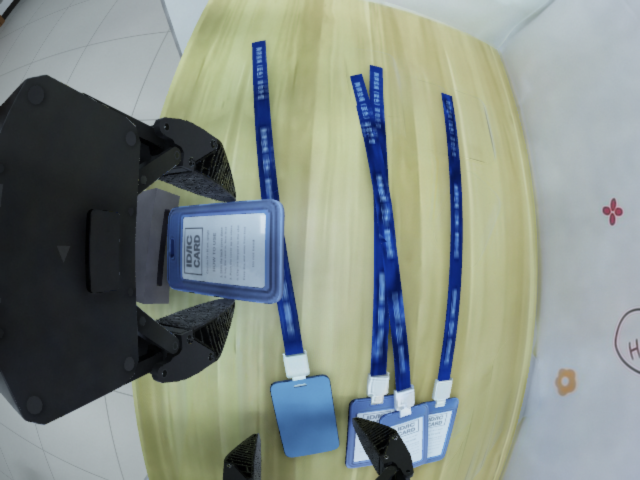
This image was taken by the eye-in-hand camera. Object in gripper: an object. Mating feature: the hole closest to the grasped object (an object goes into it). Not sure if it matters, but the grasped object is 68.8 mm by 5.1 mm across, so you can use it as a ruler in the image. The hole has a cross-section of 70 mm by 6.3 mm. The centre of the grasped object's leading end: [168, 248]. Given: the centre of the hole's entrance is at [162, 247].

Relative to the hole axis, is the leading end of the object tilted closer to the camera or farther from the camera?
Closer

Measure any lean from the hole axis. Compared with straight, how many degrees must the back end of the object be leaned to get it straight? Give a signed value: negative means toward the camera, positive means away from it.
-4°

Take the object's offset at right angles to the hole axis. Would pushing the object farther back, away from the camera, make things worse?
No

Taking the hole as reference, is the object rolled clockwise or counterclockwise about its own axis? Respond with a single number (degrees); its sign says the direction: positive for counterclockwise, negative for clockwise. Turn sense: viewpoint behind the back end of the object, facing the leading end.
7

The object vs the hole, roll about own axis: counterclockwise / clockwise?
Counterclockwise
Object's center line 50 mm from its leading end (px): [211, 249]
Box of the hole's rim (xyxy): [156, 208, 170, 286]
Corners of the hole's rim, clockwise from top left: [165, 208], [170, 209], [162, 286], [156, 286]
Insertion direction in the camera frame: [-0.92, 0.00, 0.39]
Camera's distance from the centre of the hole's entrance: 26.4 cm
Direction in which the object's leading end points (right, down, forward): [-0.94, -0.01, 0.33]
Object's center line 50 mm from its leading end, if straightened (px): [207, 249]
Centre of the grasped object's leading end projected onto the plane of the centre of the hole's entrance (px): [158, 247]
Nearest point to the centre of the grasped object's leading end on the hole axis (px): [172, 247]
